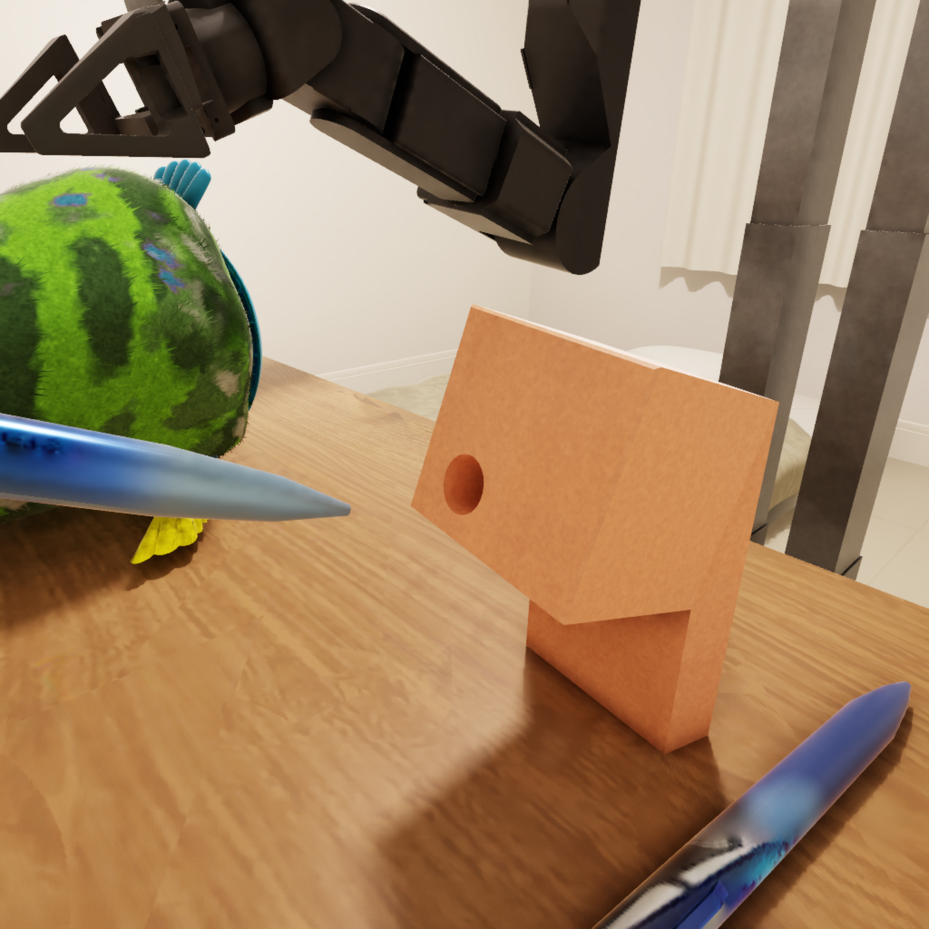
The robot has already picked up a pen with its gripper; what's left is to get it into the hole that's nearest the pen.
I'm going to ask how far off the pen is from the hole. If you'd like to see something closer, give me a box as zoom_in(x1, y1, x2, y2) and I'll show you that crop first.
zoom_in(40, 310, 590, 860)
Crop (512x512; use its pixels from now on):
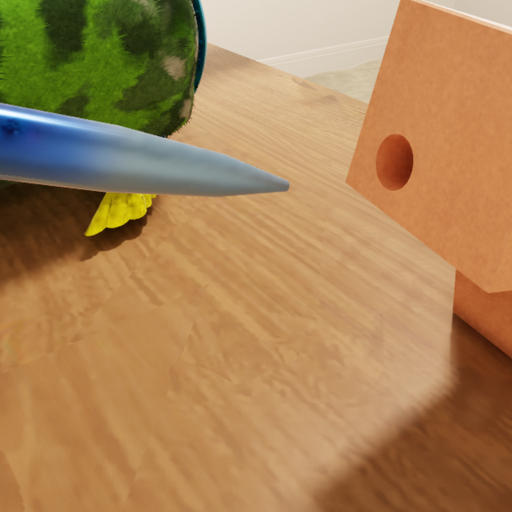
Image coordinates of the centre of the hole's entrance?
[393, 162]
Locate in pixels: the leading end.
[286, 185]
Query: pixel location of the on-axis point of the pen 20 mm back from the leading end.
[178, 169]
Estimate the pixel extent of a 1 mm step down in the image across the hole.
4.7
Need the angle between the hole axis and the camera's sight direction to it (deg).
49 deg
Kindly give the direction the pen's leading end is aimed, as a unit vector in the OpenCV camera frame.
[0.73, 0.17, 0.67]
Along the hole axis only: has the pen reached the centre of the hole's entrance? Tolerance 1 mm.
no
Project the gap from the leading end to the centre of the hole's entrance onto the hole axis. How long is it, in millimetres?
29.0 mm
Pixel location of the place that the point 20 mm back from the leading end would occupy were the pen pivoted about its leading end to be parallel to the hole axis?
[175, 182]
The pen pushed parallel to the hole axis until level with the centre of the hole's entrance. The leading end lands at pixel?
[407, 190]
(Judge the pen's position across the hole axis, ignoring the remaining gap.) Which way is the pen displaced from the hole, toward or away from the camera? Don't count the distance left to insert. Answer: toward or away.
toward
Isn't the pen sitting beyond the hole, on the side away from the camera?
No
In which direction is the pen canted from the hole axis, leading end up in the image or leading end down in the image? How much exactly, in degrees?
down, 6 deg
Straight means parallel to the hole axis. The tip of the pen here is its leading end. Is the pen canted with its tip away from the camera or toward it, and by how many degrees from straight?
Tip away from the camera, 2°
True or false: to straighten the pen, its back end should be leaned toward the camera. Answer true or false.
false
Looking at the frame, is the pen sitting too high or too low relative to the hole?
Too low
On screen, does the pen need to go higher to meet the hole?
Yes
